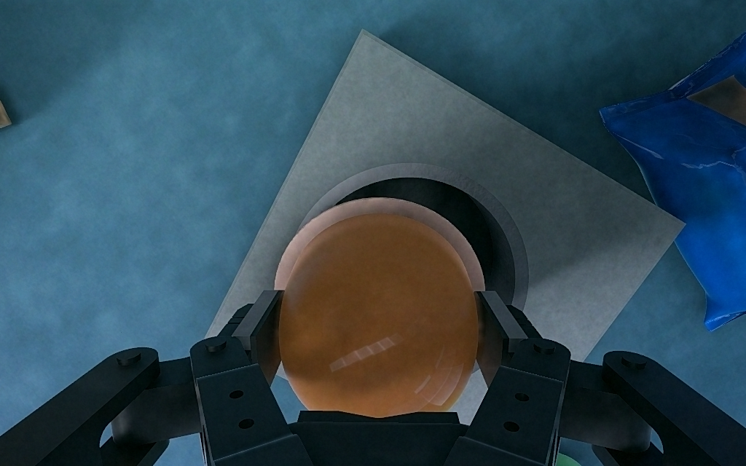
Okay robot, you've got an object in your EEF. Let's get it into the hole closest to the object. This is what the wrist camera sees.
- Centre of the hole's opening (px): [407, 285]
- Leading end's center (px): [379, 299]
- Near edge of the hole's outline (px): [395, 178]
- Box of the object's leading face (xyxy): [275, 197, 483, 386]
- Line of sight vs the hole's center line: 21 degrees
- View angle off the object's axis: 27 degrees
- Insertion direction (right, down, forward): [0.00, -0.23, 0.97]
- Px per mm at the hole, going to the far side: 2.4
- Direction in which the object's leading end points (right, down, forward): [0.03, -0.31, 0.95]
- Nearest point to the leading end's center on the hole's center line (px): [407, 289]
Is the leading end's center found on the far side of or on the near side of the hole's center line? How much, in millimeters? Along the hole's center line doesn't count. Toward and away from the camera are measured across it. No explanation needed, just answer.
2.5 mm to the far side
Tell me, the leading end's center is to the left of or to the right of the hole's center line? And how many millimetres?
11.5 mm left
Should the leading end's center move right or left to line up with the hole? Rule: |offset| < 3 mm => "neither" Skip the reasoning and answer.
Right
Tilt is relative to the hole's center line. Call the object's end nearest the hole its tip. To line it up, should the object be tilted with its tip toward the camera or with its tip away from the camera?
Tilt it 4° with its tip away from the camera.
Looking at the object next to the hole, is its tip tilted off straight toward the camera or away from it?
Its tip is tilted off toward the camera.
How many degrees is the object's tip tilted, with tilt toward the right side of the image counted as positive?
2°
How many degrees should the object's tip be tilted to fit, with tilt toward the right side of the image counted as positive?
-2°
